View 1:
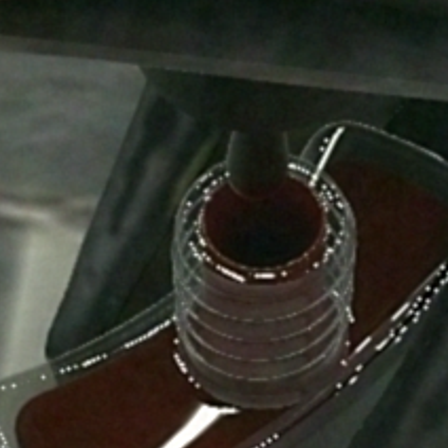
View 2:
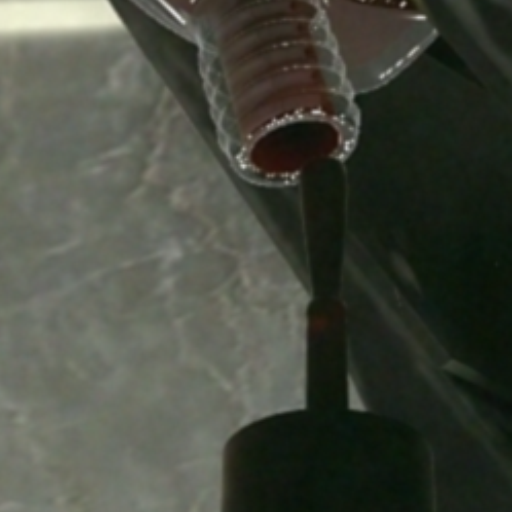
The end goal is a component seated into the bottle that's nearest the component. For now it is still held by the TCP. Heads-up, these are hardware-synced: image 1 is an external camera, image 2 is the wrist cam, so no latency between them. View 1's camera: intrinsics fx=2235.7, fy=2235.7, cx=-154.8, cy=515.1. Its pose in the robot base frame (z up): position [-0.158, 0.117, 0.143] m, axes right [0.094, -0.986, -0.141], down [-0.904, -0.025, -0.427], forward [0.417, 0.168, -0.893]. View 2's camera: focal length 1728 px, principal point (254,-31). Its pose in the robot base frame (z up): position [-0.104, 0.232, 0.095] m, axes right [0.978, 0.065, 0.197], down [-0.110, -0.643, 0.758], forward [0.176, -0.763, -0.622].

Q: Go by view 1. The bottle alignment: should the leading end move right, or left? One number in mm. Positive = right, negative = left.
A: 0.5

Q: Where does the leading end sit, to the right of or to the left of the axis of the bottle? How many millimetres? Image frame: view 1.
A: left, 0.5 mm

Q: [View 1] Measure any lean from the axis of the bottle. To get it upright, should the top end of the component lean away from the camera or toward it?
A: away

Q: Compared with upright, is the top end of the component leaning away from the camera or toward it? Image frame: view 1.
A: toward

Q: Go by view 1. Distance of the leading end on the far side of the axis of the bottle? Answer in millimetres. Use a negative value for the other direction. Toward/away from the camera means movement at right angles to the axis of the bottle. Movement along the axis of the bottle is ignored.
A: 1.8

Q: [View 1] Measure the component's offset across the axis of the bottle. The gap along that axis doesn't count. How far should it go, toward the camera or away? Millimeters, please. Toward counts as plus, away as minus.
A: +1.8 mm
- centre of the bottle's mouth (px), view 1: (263,218)
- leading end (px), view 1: (256,176)
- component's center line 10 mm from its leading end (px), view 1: (259,115)
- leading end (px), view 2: (323,164)
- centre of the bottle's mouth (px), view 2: (295,148)
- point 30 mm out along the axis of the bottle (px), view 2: (384,495)
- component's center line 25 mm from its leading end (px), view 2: (324,455)
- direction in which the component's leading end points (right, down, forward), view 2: [0.02, -0.76, 0.65]
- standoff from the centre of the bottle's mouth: 2.2 mm
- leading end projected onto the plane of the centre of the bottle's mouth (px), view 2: (317,141)
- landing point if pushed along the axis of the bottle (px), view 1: (256,195)

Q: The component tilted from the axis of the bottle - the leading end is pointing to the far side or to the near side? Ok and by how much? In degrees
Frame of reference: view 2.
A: far side, 3.1 degrees

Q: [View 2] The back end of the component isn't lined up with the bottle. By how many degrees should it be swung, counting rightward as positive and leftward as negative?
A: +12.2°
